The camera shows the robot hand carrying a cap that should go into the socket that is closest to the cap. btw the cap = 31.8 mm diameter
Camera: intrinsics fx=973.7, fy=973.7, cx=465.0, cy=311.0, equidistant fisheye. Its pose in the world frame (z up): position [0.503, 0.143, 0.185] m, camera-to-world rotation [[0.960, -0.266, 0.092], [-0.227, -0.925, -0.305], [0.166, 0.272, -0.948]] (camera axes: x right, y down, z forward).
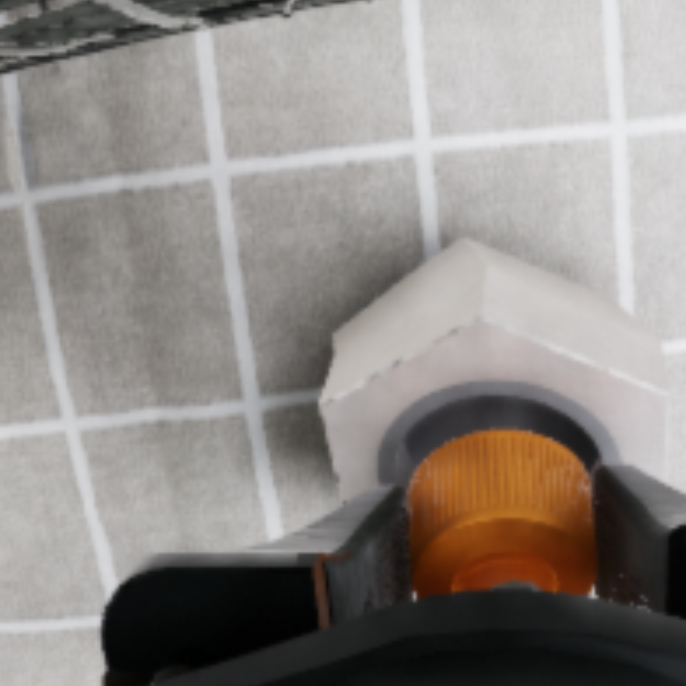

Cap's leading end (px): (499, 498)
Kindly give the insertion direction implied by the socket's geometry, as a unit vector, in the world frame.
[0.30, 0.23, -0.93]
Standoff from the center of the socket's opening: 7.2 mm
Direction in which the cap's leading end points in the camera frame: [-0.02, -0.53, 0.85]
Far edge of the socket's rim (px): (493, 548)
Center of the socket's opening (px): (499, 477)
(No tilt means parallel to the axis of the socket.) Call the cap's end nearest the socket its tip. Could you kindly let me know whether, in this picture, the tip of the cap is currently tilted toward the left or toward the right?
The tip is tilted toward the left.
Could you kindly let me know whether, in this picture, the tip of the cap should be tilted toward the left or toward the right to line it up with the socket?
The tip should be tilted toward the right.
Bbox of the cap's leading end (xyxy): [407, 427, 591, 562]
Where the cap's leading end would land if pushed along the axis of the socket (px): (501, 470)
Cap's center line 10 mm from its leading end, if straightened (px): (496, 540)
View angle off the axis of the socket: 43°
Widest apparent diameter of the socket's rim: 210 px
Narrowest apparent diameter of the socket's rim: 153 px
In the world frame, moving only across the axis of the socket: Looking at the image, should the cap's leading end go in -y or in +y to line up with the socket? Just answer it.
-y
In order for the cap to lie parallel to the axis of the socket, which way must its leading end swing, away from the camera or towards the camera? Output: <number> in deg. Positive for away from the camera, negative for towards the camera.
-2
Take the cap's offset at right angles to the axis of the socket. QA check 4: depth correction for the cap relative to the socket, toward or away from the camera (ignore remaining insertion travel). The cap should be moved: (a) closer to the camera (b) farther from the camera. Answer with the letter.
b
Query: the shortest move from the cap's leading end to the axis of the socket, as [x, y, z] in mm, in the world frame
[-0.7, -1.6, -0.6]
